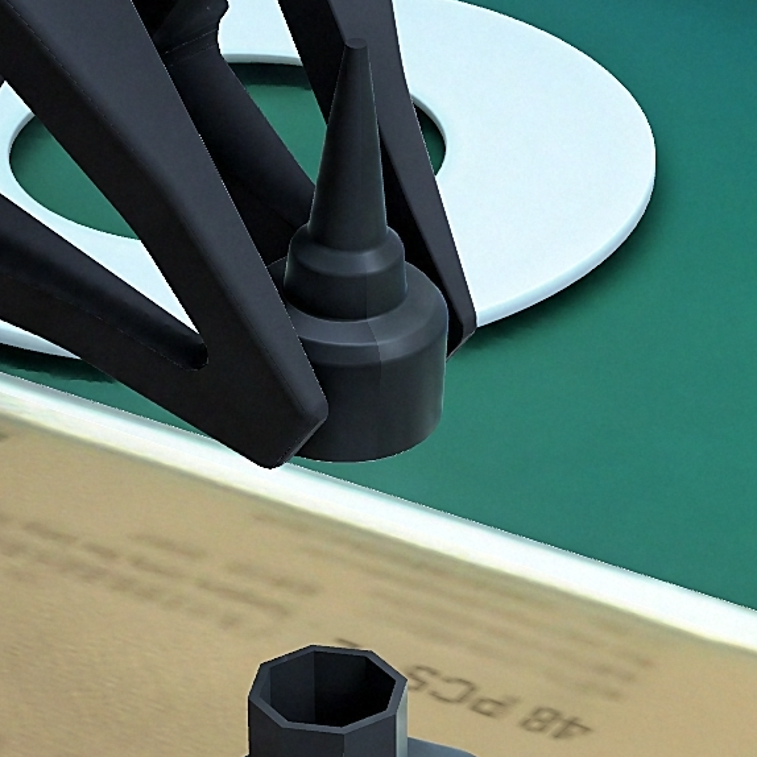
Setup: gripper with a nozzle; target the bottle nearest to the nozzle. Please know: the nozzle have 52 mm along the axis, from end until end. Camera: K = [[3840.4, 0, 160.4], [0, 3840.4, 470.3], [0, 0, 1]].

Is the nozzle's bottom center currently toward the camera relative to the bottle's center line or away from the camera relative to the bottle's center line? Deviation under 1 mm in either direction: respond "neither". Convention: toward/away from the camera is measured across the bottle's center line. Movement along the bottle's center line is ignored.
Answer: away

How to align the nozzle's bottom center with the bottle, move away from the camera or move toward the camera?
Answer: toward

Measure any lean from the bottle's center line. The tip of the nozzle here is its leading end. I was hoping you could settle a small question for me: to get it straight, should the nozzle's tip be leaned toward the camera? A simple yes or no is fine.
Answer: Yes

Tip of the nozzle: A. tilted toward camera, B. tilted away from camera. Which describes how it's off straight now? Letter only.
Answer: B

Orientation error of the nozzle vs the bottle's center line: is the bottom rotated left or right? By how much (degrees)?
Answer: left, 2 degrees

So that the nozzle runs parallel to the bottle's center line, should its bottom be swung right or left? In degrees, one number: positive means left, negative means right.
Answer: -2

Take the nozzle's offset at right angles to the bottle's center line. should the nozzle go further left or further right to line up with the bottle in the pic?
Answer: further left

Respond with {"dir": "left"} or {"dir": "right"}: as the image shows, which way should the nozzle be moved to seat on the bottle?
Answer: {"dir": "left"}
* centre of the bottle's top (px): (328, 688)
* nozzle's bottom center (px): (339, 406)
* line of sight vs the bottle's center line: 56 degrees
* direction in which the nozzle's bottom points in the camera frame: [-0.01, 0.82, 0.57]
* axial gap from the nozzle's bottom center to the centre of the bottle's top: 38 mm
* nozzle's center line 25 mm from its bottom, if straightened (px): (338, 229)
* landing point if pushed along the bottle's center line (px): (340, 653)
